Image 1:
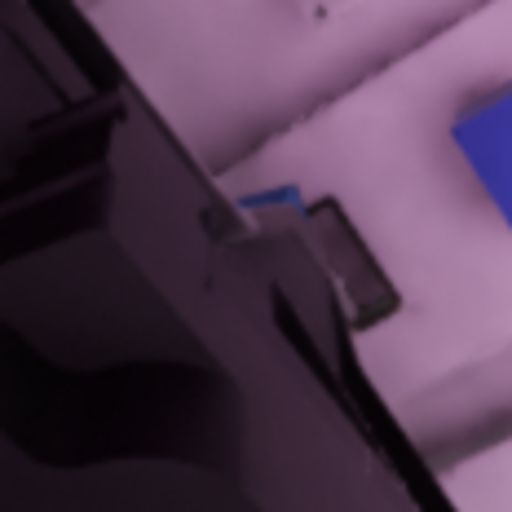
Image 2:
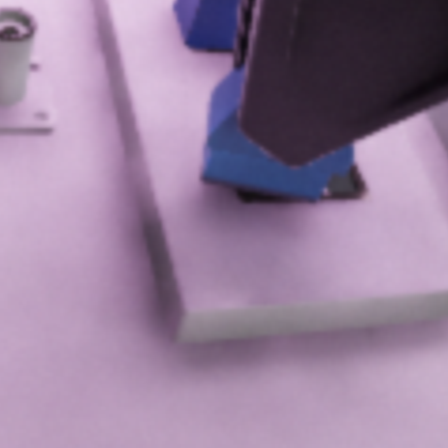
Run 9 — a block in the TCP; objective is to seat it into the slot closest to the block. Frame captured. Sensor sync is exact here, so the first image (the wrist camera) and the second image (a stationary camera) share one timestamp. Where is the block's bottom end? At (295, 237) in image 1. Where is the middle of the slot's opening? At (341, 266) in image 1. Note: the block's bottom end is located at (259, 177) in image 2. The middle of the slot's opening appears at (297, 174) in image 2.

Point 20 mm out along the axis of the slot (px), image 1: (321, 301)
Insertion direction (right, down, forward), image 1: [0.29, -0.21, 0.93]
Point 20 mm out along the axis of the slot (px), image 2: (340, 85)
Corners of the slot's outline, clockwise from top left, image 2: (232, 154), (344, 155), (360, 193), (246, 195)
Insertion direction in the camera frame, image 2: [-0.33, 0.65, 0.68]
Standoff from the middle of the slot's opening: 3.0 mm
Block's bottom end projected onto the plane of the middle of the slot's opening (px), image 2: (253, 190)
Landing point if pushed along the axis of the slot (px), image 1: (298, 233)
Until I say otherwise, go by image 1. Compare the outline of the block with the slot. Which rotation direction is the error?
Clockwise
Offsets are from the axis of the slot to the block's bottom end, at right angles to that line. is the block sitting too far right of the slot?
no
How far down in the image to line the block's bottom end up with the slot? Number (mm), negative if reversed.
+5.3
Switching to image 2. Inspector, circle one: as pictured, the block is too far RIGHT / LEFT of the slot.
Left
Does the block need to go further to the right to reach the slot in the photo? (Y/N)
Y
